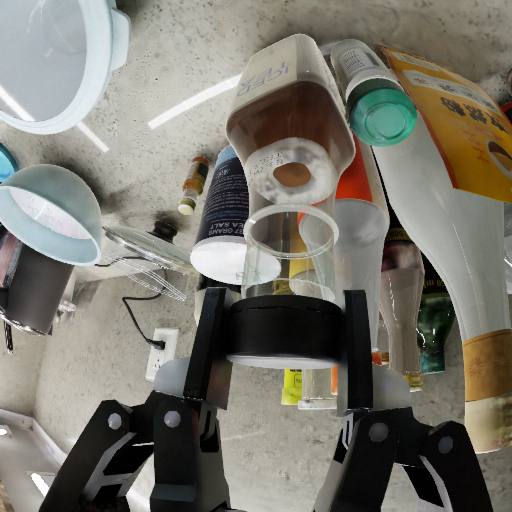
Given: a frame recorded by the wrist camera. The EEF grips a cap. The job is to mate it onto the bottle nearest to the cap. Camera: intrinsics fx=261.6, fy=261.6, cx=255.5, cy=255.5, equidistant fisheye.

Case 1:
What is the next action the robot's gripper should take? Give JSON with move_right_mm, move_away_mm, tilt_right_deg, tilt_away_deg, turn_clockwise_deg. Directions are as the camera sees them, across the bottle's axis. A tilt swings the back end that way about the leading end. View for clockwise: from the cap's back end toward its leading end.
{"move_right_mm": 0.1, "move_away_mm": -0.1, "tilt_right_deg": -1, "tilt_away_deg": 0, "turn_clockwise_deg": 0}
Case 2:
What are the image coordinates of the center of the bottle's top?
[287, 298]
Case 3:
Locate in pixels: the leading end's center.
[286, 313]
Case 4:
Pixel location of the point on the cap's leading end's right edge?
[341, 314]
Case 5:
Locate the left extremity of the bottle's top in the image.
[240, 295]
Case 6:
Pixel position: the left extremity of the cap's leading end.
[230, 310]
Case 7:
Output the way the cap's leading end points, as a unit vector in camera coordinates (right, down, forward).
[0.09, -0.87, 0.49]
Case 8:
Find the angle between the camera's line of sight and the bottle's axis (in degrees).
70 degrees
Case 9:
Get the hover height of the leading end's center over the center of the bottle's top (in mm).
5.8 mm
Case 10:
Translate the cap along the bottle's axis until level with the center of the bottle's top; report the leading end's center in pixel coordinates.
[287, 298]
